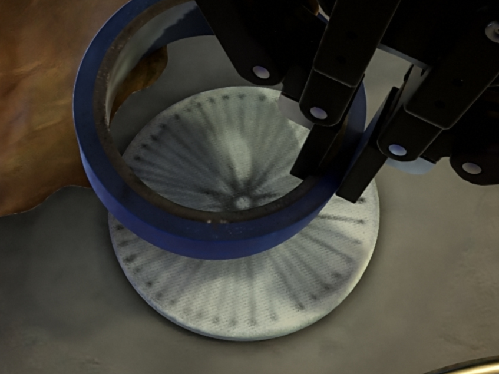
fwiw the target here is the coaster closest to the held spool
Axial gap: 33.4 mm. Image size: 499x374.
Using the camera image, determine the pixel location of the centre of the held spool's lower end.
(215, 129)

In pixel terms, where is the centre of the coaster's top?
(243, 202)

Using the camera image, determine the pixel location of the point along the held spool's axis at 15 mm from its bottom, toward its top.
(218, 110)

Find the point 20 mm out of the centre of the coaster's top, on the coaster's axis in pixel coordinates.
(243, 181)

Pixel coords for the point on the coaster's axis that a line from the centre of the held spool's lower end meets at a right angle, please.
(243, 165)

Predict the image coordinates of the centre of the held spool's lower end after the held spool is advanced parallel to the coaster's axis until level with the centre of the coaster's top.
(218, 169)

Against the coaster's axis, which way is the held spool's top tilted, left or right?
Right

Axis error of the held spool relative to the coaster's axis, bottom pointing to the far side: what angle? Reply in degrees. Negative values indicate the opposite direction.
4

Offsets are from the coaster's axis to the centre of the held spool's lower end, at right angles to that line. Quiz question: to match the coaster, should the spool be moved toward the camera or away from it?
Toward it

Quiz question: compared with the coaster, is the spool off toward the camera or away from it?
Away from it
